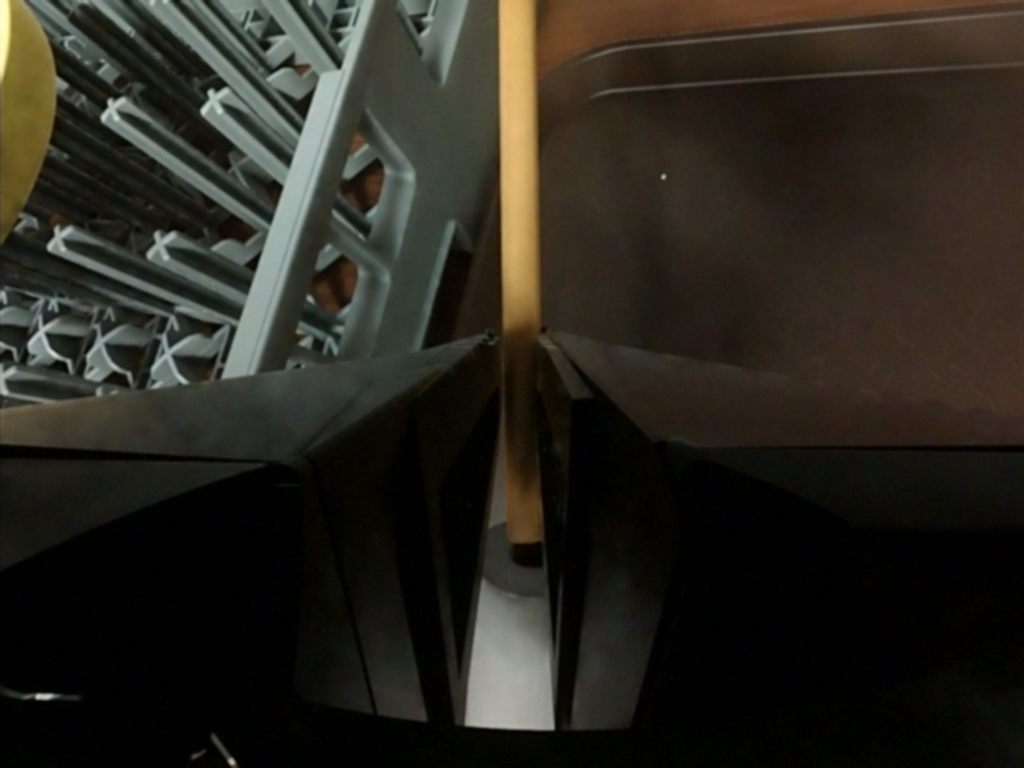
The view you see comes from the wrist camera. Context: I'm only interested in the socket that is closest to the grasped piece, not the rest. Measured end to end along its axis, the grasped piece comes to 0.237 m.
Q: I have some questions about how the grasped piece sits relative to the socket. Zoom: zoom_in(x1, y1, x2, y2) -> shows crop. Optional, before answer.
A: zoom_in(360, 440, 630, 710)
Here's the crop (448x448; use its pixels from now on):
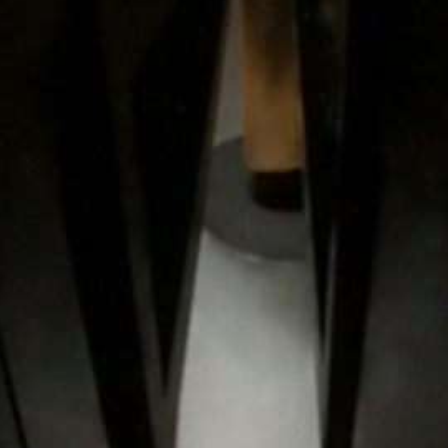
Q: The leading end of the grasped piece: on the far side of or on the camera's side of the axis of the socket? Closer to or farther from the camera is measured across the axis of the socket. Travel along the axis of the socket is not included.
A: camera's side
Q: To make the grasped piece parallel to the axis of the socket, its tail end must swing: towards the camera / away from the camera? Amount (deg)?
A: 18.7° towards
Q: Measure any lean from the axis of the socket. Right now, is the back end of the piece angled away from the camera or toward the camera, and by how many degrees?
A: Away from the camera, 18.7 degrees
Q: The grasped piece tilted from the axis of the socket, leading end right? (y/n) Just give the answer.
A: yes
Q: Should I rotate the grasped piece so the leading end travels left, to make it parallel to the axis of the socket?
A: yes
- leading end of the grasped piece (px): (273, 164)
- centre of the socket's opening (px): (285, 188)
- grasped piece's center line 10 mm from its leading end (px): (272, 82)
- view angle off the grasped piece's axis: 72.7°
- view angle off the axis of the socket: 52.4°
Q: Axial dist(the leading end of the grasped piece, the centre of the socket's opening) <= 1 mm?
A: no
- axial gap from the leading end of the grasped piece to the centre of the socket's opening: 10 mm
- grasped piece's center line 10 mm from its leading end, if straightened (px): (277, 92)
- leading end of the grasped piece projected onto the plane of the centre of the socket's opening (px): (268, 233)
